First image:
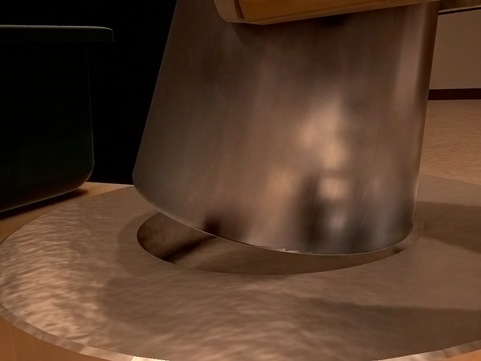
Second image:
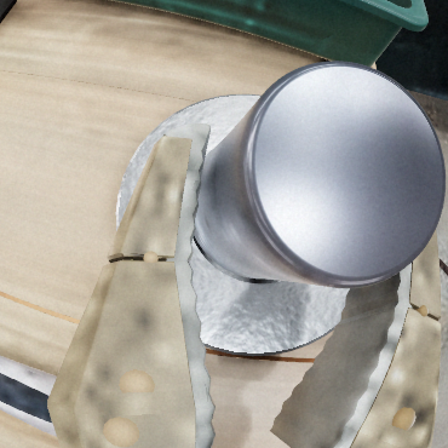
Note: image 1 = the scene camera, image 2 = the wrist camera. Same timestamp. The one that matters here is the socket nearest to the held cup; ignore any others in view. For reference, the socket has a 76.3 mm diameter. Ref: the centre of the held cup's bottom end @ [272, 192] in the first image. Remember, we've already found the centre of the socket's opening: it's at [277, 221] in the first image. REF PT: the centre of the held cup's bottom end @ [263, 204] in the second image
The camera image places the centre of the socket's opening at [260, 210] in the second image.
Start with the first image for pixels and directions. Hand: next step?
Swing the held cup's tail end 12.2 degrees to the left and 5.4 degrees away from the viewer, pivoting on its lower end. Shift the held cup 1.2 mm to the right. Then slide it straight in.
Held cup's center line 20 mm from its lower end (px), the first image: [285, 120]
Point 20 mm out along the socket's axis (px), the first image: [275, 149]
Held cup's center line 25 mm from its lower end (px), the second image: [274, 200]
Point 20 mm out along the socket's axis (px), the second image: [269, 199]
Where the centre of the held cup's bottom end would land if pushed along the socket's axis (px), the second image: [259, 208]
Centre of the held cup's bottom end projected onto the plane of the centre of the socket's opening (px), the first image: [273, 221]

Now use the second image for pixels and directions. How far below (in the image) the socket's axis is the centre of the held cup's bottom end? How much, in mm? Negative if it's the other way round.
-1.1

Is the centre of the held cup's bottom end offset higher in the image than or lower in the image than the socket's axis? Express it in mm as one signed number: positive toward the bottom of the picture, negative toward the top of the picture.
-1.1
